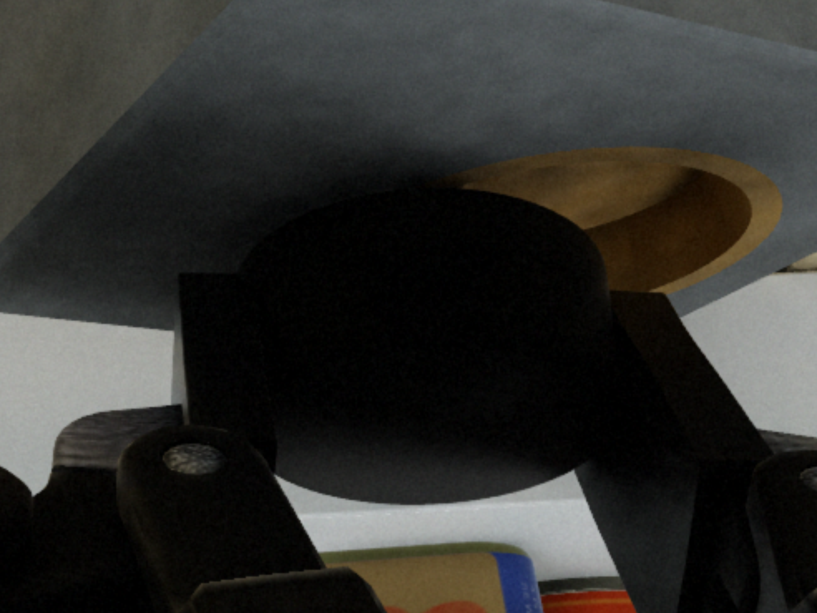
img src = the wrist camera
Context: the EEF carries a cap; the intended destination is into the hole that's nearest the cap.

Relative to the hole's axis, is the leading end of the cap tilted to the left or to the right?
right

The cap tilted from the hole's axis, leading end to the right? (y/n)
yes

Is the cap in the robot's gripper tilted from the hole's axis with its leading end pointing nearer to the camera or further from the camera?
further

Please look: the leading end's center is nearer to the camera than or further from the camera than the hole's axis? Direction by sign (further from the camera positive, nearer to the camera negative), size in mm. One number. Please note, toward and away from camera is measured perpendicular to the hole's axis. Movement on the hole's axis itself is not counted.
-7
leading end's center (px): (416, 289)
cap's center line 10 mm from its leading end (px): (422, 373)
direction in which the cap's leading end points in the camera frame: [0.02, -0.83, 0.56]
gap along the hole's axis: 5 mm
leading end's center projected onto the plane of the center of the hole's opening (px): (410, 246)
